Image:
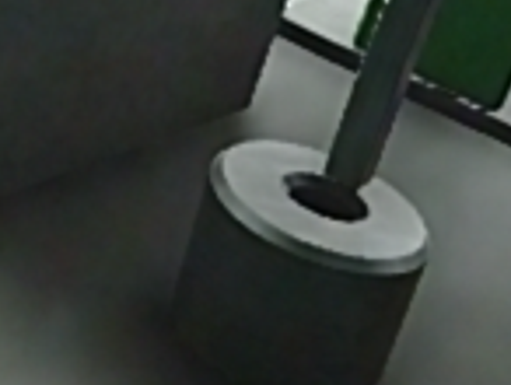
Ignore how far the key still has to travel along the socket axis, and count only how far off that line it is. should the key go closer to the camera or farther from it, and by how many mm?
closer to the camera, 7.4 mm

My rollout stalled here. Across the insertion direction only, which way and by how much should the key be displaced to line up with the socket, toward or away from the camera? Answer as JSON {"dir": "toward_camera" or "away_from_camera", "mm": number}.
{"dir": "toward_camera", "mm": 7.4}

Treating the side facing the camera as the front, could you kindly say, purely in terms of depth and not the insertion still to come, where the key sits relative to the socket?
Behind it

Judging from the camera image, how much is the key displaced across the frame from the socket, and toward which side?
2.6 mm toward the right
